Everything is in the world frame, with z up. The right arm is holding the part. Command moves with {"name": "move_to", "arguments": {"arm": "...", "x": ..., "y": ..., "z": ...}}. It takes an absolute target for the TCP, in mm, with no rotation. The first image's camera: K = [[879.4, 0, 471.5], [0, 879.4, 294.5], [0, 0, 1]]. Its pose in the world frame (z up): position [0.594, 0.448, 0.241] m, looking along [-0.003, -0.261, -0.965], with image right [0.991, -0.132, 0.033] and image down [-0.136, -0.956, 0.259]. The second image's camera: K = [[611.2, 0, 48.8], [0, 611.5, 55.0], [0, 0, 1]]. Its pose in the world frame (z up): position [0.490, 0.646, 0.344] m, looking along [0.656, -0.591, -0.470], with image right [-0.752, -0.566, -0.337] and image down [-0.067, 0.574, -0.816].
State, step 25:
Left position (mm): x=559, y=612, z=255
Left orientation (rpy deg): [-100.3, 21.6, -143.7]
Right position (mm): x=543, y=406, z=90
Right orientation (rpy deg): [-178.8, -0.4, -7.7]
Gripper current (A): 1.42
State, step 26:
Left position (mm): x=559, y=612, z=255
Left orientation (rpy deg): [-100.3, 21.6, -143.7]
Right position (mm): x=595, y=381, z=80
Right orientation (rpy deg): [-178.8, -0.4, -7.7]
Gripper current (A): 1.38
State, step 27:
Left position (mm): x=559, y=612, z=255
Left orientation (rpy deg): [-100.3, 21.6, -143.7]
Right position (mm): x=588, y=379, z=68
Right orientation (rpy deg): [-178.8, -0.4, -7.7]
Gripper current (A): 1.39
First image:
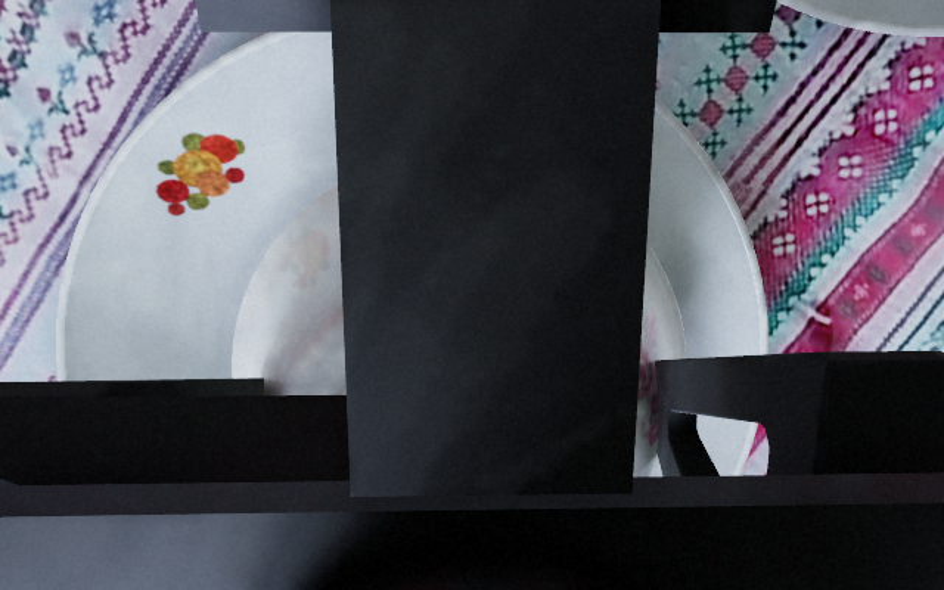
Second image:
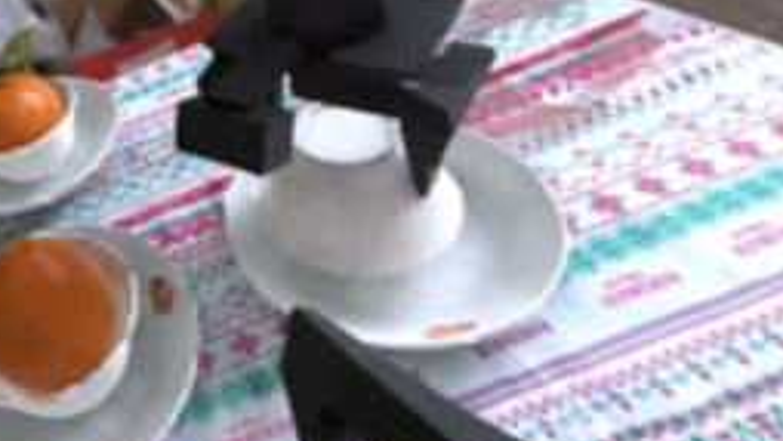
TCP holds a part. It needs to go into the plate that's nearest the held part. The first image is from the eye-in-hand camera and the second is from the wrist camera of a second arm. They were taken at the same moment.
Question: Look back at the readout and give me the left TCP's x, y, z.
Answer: x=559, y=612, z=255

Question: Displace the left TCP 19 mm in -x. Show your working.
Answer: Now at x=559, y=612, z=255
Move by x=-19, y=0, z=0
x: 559 - 19 = 540
y: 612 + 0 = 612
z: 255 + 0 = 255
Answer: {"name": "move_to", "arguments": {"arm": "left", "x": 540, "y": 612, "z": 255}}

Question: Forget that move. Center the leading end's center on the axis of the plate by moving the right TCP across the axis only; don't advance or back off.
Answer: {"name": "move_to", "arguments": {"arm": "right", "x": 577, "y": 378, "z": 68}}

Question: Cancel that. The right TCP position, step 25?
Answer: x=543, y=406, z=90
